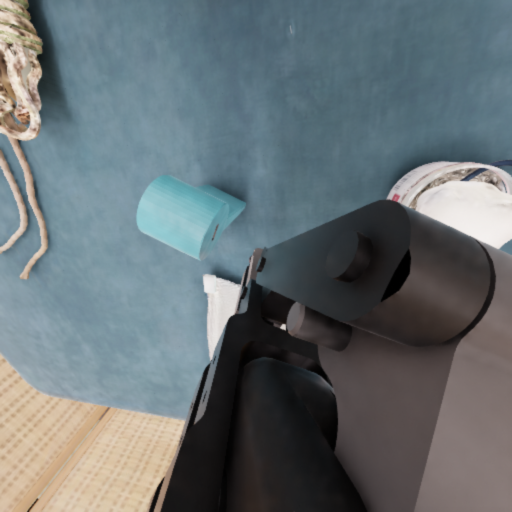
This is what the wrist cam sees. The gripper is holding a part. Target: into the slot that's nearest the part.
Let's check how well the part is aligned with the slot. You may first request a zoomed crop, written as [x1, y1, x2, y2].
[170, 210, 270, 310]
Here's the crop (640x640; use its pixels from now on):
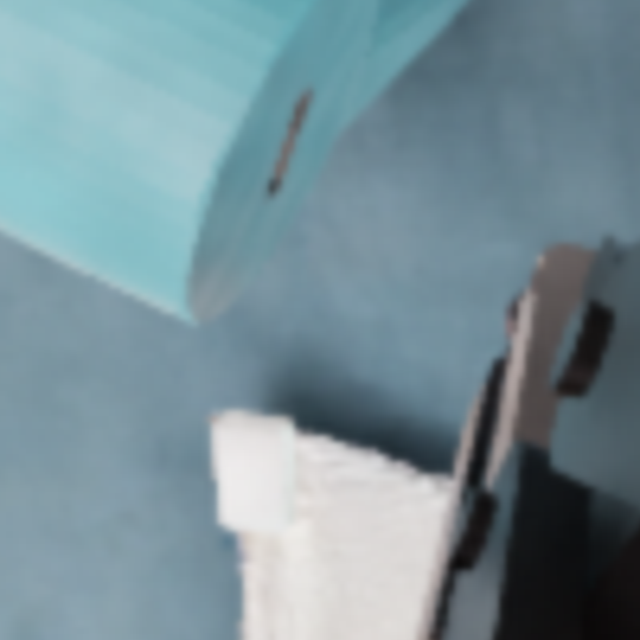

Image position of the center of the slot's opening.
[288, 145]

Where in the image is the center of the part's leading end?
[509, 306]

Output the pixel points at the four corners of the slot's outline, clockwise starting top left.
[298, 100], [313, 88], [279, 187], [264, 201]

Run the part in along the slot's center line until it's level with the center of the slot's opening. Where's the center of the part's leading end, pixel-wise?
[267, 188]

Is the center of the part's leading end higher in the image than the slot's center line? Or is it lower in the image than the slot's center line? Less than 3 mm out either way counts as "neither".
Lower

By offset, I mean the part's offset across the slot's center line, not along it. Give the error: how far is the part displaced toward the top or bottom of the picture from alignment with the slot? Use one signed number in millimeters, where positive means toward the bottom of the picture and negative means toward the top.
+4.5 mm

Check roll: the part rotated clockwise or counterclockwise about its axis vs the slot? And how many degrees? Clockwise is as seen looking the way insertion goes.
Unclear from this view: somewhere between 29 degrees clockwise and 4 degrees counterclockwise. A closer look or another angle would help.

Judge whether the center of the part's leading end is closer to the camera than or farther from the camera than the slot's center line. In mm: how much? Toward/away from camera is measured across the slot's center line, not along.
Hard to tell from this view: somewhere between 8.0 mm closer and 3.0 mm farther. A closer look or another angle would help.
